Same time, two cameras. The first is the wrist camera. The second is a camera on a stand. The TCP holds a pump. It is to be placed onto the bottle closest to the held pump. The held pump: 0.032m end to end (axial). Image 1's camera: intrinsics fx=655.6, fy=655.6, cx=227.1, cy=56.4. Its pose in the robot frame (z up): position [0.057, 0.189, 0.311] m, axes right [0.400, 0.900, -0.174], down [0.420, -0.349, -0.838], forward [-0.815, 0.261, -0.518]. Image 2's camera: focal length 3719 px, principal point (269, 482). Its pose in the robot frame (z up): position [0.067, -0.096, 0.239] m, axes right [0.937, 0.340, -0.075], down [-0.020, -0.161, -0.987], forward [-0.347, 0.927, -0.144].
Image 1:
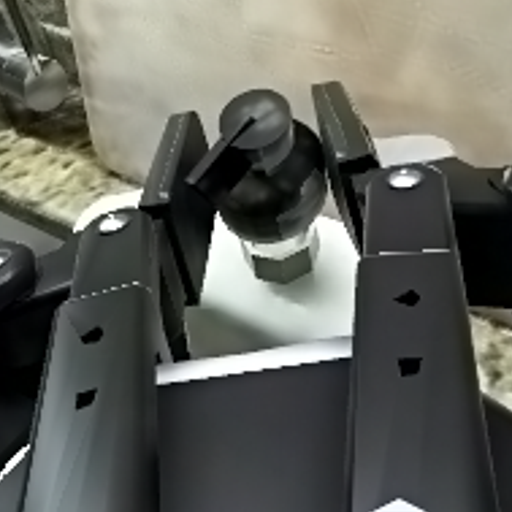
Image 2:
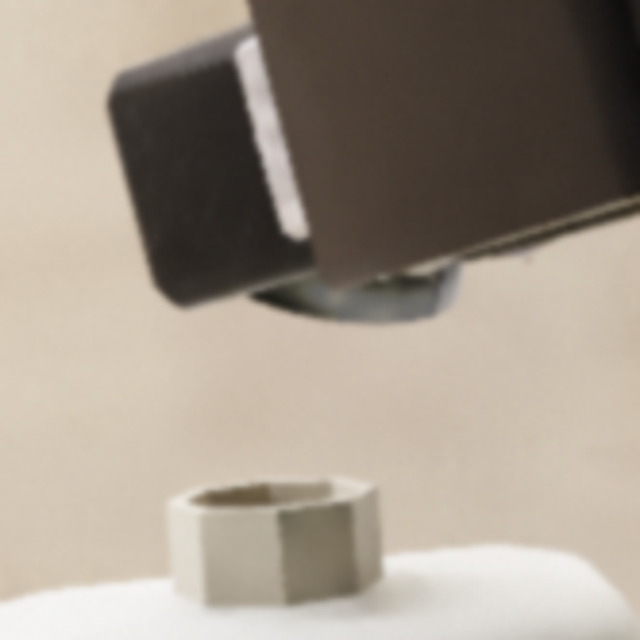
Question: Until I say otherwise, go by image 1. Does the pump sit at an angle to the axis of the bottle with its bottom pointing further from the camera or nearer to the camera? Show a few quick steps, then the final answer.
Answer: Bottom at (272, 193)
30 mm back along its center line: (254, 118)
If it were straight, that would be at (251, 83)
The difference has a component of 27.9 px nearer to the camera
At about 2.98 px/mm, that's 27.9 / 2.98 = 9.4 mm
Its rear end leans asin(9.4 / 30) = 18° that way, so its bottom points further from the camera
Answer: Further
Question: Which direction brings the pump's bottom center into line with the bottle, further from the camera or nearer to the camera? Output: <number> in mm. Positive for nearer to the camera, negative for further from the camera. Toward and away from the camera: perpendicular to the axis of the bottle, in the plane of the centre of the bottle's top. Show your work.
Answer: Image 1: bottom at (272, 193), bottle at (277, 228)
Image 2: bottom at (332, 278), bottle at (272, 494)
Let g be the gap along the axis, d the offset away from image 1's camera, and s the offset to the right in image 1
s ≈ 0.3 mm
In image 1 it looks 7.7 mm out along the axis: 0.69 g + 0.72 d = 7.7
In image 2 it looks 19.5 mm out along the axis: 0.99 g + 0.09 d + 0.11 s = 19.5
Solving: g = 20.5 mm, d = -8.9 mm
Answer: -8.9
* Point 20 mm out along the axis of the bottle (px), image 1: (266, 168)
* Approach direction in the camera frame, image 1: [0.17, 0.84, 0.52]
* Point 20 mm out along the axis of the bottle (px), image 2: (256, 283)
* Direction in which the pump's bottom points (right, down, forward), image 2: [-0.16, 0.92, 0.35]
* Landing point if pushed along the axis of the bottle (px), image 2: (348, 497)
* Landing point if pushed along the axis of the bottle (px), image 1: (284, 255)
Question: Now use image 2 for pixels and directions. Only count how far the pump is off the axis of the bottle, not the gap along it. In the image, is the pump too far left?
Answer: No
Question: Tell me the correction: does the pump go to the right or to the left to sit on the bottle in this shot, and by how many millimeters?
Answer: To the left, 7.1 millimeters
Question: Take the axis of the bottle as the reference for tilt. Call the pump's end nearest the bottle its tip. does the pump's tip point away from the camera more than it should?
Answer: yes
